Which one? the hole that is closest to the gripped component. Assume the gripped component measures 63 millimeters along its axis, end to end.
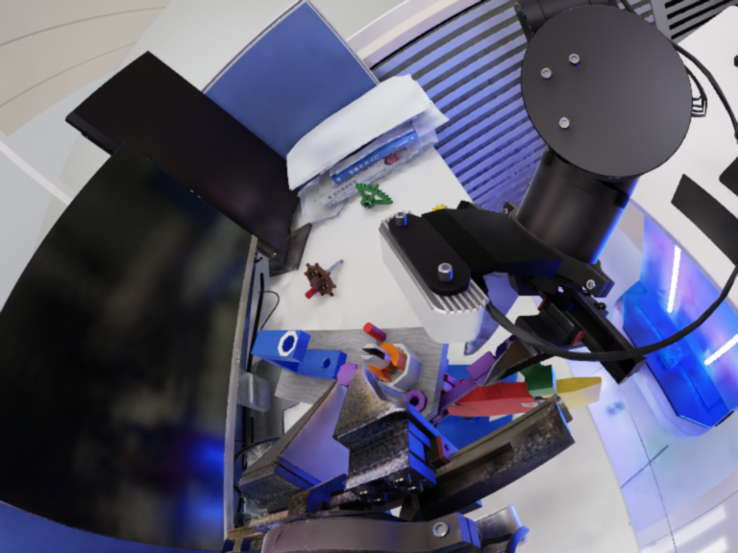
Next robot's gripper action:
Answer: Move the gripped component 1 mm toward the top of the picture and 2 mm to the far side. Then guide it straight in.
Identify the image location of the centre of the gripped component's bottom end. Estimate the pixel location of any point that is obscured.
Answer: (403, 398)
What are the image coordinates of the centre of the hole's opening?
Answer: (413, 401)
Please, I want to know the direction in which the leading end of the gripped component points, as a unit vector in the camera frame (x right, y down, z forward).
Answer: [0.57, 0.49, 0.66]
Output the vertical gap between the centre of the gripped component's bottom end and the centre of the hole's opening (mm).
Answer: 16 mm
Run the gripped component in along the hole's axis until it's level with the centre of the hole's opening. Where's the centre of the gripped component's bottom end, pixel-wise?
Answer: (414, 403)
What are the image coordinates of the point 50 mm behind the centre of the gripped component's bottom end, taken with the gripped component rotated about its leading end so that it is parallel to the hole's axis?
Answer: (359, 378)
